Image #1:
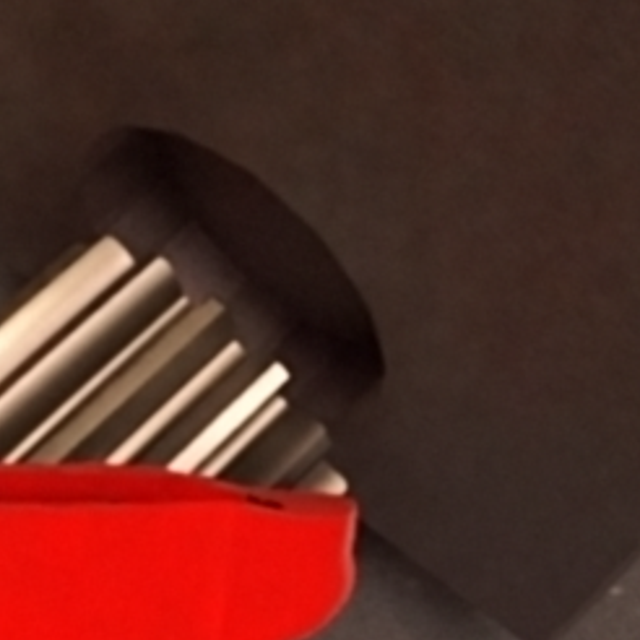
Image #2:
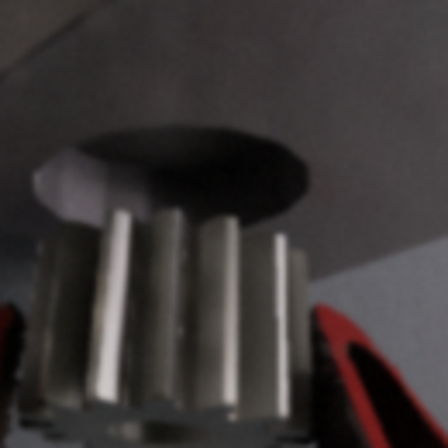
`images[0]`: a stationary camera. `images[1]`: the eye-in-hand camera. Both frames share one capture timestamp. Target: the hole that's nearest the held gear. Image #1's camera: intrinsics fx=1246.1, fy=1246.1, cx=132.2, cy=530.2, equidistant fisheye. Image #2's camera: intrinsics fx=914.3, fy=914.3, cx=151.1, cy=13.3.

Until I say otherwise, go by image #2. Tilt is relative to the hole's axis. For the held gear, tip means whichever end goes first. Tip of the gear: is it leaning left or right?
Right.
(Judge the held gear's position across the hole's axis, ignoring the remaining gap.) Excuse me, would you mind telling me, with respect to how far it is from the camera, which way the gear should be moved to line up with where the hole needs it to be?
Nearer the camera
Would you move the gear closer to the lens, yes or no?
Yes
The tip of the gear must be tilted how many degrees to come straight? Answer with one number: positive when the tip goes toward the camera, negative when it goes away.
+2°
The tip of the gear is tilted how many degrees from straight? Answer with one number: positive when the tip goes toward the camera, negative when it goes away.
-2°
